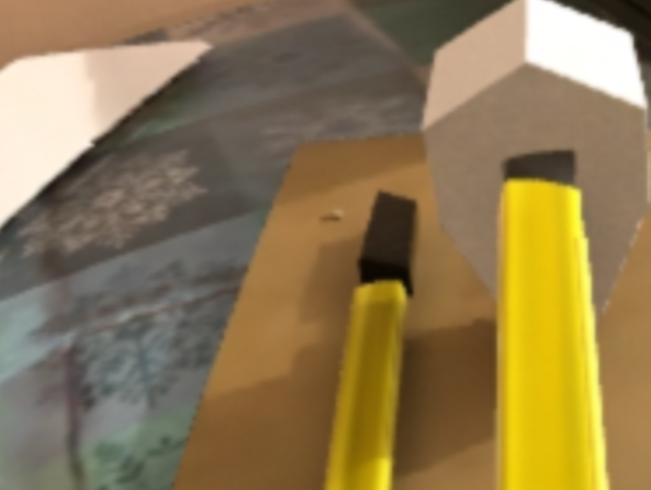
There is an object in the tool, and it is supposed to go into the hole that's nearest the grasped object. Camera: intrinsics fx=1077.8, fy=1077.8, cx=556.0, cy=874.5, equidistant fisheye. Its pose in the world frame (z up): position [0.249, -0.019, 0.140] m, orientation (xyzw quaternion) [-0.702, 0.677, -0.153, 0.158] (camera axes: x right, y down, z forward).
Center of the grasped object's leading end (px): (540, 196)
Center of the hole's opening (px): (540, 169)
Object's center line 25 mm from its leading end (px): (542, 289)
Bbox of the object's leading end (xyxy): [499, 179, 579, 215]
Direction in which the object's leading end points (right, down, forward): [-0.02, -0.96, 0.28]
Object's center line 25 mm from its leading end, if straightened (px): (541, 270)
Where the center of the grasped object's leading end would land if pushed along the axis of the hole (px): (538, 133)
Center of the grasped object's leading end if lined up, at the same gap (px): (541, 235)
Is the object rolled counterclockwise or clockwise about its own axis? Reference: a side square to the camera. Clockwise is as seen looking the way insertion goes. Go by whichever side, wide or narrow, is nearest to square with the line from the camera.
Clockwise
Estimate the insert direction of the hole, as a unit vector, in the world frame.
[1.00, 0.06, 0.00]
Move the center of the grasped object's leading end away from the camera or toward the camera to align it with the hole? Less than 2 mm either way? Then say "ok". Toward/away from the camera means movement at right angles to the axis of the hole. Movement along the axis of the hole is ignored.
Away
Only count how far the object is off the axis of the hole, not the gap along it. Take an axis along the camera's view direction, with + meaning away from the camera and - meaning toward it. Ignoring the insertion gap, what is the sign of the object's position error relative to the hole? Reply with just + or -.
-
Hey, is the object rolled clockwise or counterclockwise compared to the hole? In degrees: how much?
16° clockwise
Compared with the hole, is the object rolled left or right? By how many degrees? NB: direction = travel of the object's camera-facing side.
16° right
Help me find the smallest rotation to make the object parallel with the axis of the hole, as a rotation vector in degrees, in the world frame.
[0, 9, 0]
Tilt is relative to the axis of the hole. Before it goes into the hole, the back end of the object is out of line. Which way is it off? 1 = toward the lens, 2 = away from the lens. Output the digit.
2
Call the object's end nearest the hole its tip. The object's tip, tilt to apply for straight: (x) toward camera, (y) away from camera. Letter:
y
